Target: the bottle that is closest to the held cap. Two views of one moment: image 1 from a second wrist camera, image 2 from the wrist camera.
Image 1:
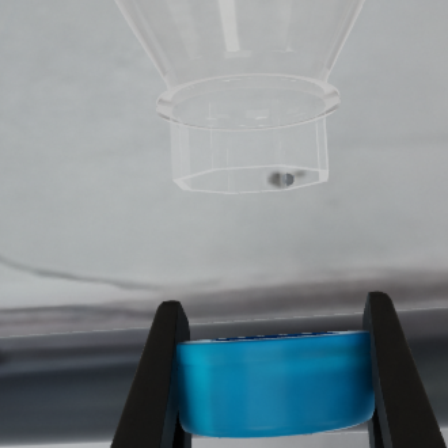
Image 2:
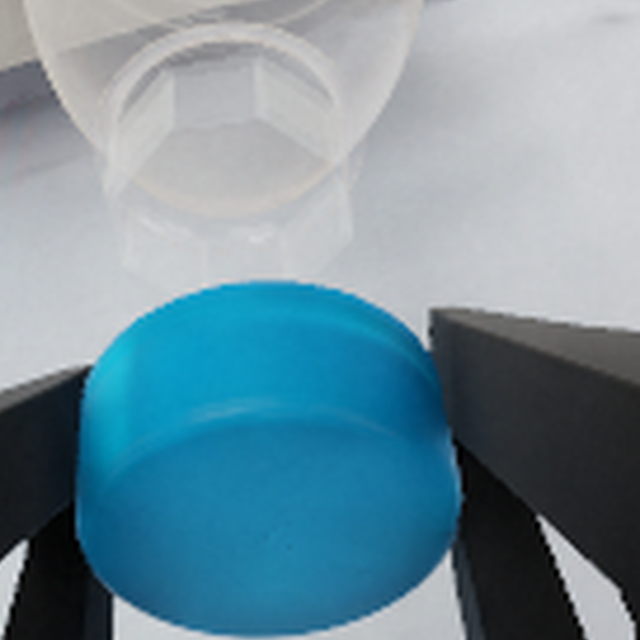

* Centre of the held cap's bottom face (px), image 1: (273, 336)
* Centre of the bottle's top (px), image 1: (253, 180)
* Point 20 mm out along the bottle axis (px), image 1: (259, 300)
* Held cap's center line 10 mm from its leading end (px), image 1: (276, 397)
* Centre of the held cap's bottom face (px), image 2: (262, 416)
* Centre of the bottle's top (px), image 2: (231, 214)
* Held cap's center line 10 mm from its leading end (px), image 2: (268, 503)
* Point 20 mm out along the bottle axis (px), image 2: (236, 347)
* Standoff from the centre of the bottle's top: 26.2 mm
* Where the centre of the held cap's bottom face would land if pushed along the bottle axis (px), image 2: (251, 234)
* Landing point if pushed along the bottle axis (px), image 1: (264, 182)
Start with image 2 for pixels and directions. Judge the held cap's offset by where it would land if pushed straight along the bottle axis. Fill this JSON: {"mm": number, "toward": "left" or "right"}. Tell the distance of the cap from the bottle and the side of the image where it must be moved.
{"mm": 2.1, "toward": "left"}
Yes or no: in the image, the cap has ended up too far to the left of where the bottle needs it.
No
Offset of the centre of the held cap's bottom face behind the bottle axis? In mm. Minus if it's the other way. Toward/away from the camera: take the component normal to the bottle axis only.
+2.8
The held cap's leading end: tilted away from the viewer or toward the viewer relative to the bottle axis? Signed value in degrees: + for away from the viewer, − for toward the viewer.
+1
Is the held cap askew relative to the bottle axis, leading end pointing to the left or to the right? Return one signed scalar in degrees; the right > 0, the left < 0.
0
